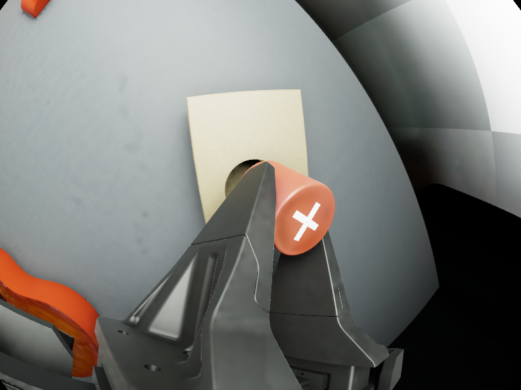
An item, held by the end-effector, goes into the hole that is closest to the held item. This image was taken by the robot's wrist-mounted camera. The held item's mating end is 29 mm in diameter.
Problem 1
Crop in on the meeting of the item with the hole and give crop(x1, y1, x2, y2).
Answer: crop(200, 110, 330, 240)
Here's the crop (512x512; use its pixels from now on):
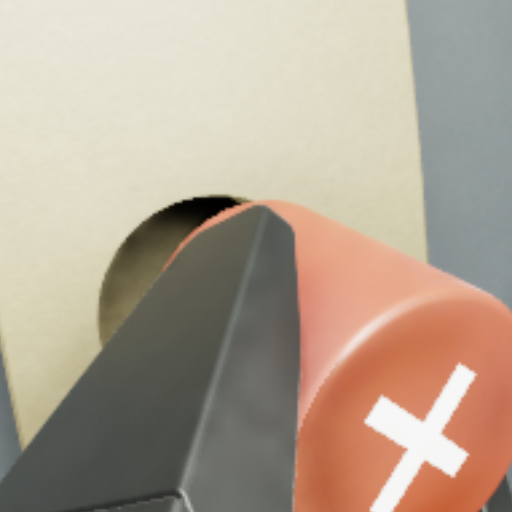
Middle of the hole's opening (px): (216, 315)
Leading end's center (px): (254, 318)
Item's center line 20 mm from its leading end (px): (353, 386)
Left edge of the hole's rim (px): (96, 322)
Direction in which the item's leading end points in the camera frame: [-0.48, -0.36, 0.80]
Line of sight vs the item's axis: 37 deg
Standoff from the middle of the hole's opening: 10.6 mm
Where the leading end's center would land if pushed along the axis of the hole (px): (228, 300)
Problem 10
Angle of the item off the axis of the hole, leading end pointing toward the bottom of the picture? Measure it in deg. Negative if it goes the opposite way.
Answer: -9
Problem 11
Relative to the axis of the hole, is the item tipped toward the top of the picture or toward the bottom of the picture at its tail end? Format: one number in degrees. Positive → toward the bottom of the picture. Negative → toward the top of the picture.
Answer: 9
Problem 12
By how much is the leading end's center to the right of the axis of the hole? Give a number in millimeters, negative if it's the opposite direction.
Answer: 1.6
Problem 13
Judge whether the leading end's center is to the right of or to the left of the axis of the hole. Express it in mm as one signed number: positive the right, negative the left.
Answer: 1.6
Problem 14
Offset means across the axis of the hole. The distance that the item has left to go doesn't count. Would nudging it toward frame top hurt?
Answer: Yes
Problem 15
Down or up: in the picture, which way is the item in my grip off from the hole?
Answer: up
